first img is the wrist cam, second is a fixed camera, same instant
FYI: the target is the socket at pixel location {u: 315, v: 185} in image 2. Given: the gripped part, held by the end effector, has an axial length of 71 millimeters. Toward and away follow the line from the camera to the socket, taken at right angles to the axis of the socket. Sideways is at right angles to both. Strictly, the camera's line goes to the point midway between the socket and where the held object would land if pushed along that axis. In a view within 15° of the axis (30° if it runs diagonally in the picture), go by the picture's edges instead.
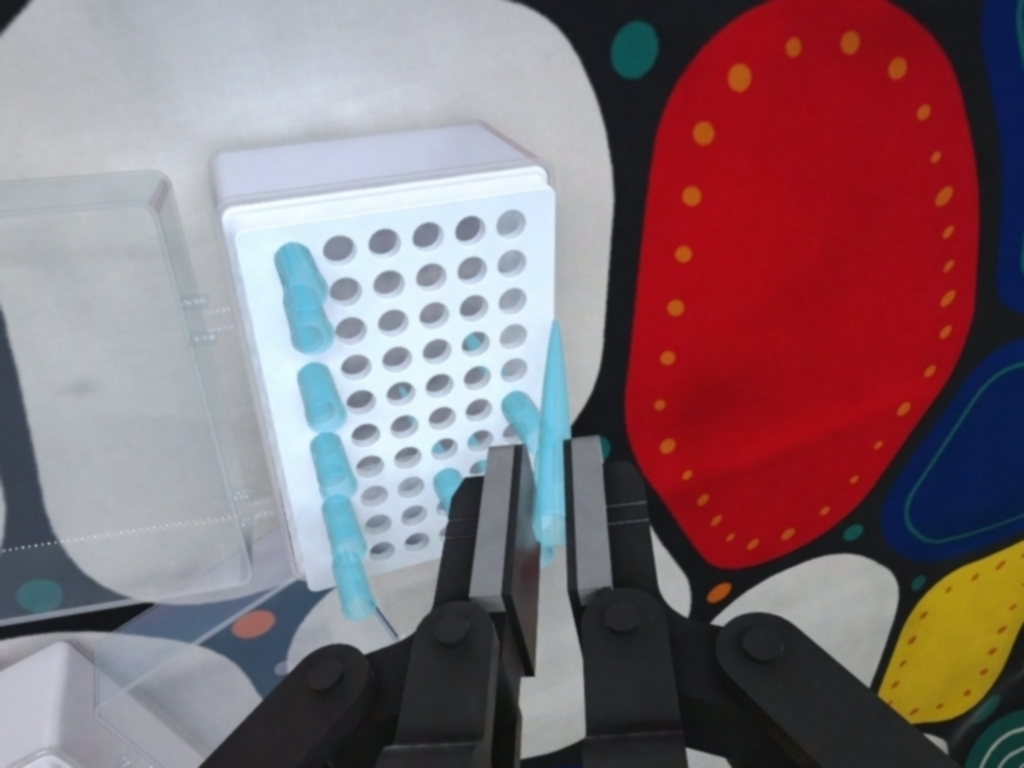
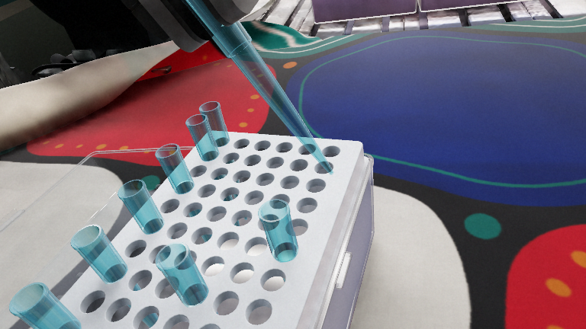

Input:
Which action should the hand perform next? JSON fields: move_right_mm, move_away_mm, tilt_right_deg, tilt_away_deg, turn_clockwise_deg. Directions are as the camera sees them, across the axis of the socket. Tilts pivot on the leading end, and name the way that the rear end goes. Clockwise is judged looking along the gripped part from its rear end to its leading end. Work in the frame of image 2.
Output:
{"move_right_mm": -6.5, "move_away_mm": 5.6, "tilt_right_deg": 24, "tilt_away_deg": -4, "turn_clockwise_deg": 0}
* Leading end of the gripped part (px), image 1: [555, 321]
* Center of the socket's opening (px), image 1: [512, 302]
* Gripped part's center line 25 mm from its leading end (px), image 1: [554, 380]
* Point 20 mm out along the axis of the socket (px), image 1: [542, 336]
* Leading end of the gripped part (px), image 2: [332, 173]
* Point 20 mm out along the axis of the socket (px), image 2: [308, 142]
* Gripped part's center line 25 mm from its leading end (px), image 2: [292, 120]
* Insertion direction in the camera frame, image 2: [0.17, 0.77, 0.61]
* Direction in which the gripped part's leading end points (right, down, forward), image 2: [0.55, 0.68, 0.48]
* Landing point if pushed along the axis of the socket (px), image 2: [334, 192]
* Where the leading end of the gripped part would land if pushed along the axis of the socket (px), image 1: [541, 305]
